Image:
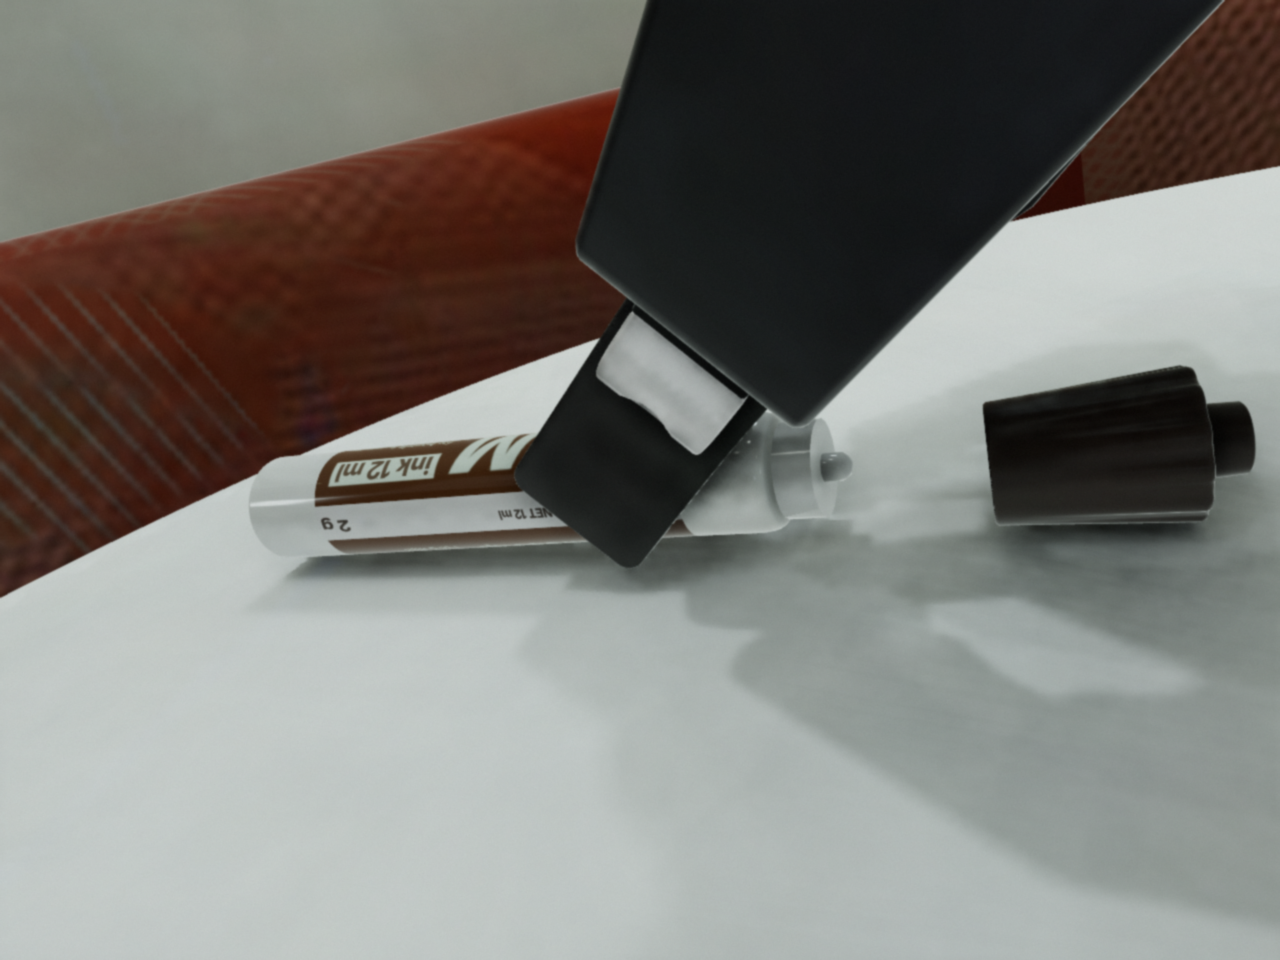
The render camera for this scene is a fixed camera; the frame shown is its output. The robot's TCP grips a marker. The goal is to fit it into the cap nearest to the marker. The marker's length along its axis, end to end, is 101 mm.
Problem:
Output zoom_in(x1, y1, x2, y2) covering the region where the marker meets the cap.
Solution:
zoom_in(640, 240, 1060, 660)
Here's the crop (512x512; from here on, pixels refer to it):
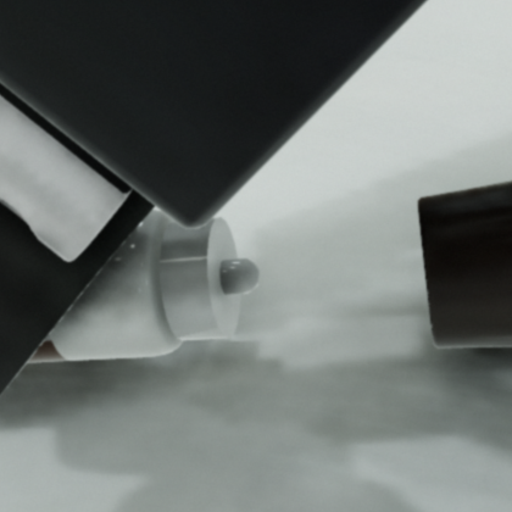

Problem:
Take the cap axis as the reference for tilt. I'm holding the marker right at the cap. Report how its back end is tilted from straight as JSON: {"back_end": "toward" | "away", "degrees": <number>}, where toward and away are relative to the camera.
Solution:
{"back_end": "away", "degrees": 6}

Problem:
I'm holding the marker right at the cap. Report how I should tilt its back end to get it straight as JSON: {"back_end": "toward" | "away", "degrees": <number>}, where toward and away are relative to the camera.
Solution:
{"back_end": "toward", "degrees": 6}

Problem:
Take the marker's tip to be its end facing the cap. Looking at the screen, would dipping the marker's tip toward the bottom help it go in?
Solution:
No

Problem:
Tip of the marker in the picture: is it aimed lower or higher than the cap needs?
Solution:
lower

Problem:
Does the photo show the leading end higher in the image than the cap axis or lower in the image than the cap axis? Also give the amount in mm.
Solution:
2 mm higher

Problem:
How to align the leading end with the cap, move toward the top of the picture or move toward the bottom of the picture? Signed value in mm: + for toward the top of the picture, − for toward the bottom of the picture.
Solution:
-2
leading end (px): [259, 274]
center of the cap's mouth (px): [425, 273]
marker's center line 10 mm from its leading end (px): [171, 281]
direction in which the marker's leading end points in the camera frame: [0.90, -0.07, -0.43]
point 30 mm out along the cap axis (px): [146, 302]
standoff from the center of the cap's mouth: 17 mm
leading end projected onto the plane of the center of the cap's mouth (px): [423, 256]
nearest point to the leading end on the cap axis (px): [262, 290]
